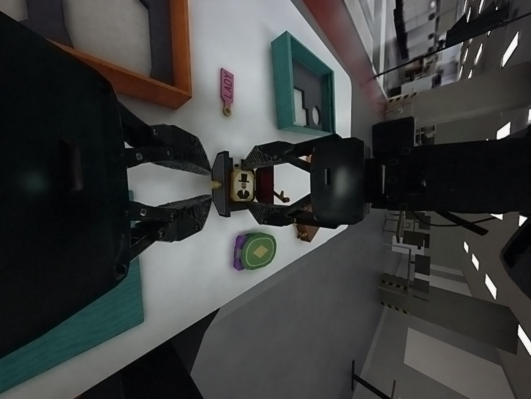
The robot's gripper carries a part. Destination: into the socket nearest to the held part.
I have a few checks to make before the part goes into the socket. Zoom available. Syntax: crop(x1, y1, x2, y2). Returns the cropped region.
crop(170, 130, 270, 230)
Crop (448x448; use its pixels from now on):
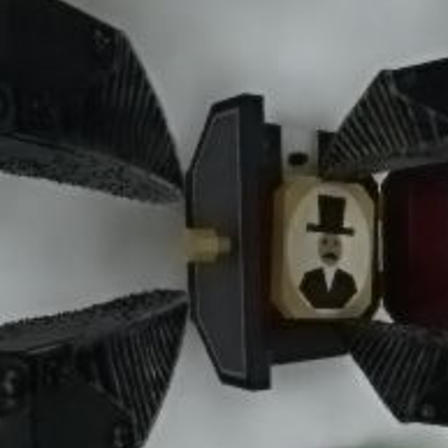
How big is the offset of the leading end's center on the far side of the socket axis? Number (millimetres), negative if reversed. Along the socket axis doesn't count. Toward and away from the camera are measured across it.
0.4
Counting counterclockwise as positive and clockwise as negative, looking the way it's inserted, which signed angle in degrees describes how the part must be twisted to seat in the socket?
4.6°
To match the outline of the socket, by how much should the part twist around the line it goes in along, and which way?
Anticlockwise, 4.6°.
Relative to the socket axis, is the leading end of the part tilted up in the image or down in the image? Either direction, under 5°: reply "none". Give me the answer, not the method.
none
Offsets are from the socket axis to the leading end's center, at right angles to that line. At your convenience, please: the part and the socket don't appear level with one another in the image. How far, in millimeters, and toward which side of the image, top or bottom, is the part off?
Toward the top, 2.4 mm
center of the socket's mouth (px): (303, 257)
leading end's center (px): (318, 250)
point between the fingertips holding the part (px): (316, 251)
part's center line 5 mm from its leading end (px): (327, 249)
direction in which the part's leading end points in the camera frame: [-0.67, -0.03, 0.74]
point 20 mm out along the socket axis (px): (339, 256)
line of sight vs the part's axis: 34.4°
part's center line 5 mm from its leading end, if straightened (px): (327, 250)
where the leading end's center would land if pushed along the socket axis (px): (304, 250)
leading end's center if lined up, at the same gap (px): (318, 257)
